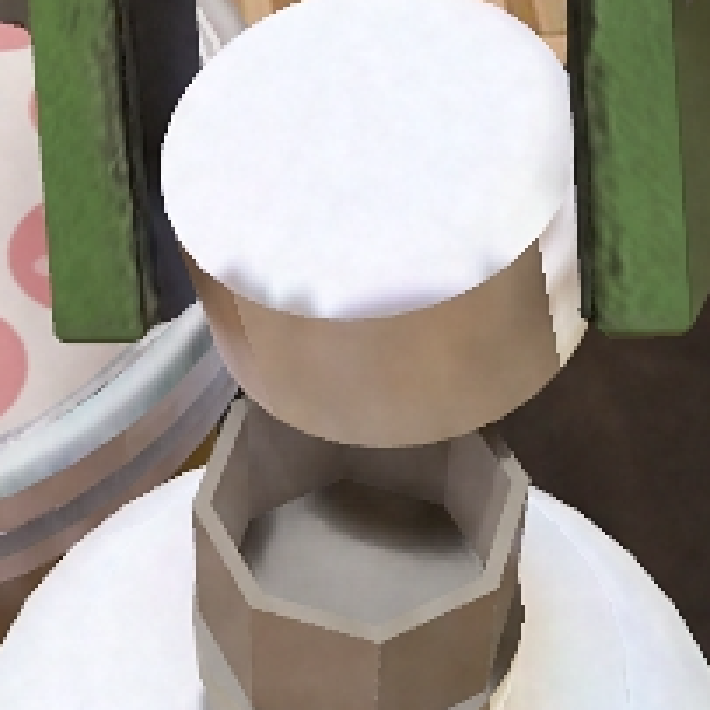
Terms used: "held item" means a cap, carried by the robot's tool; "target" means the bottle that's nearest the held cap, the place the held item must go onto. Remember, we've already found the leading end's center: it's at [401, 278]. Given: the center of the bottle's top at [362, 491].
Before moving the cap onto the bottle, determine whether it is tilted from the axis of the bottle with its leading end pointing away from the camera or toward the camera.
Away

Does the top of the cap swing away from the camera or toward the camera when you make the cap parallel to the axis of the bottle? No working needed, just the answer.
Away

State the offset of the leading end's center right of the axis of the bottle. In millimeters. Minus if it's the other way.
2.4

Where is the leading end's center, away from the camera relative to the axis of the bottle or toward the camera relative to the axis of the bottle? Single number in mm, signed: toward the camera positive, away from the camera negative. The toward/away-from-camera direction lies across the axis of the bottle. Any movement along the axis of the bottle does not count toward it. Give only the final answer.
-17.1

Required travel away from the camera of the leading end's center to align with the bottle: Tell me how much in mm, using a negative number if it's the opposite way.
-17.1

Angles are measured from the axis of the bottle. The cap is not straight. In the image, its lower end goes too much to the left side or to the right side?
right

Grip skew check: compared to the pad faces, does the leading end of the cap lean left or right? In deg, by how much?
1° left

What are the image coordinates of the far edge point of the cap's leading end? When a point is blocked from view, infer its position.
[406, 124]

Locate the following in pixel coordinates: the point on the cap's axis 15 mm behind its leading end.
[374, 170]

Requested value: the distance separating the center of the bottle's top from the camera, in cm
19.8 cm

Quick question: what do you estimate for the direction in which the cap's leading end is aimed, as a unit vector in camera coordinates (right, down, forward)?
[0.19, 0.60, 0.78]

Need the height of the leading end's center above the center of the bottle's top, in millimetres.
6.5
